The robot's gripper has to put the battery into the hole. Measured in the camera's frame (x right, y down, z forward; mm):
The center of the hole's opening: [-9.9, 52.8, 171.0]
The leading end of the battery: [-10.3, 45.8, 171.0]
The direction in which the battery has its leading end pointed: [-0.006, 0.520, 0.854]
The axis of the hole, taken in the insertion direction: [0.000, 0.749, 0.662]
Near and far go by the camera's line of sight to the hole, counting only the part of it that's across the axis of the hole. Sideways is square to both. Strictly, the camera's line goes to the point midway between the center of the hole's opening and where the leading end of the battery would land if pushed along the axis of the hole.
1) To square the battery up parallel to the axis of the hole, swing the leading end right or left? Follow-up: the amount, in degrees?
1.5 degrees left

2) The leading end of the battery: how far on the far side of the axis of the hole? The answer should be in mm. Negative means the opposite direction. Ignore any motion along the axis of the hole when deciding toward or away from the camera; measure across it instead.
4.6

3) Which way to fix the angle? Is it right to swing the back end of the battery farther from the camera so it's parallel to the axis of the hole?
yes
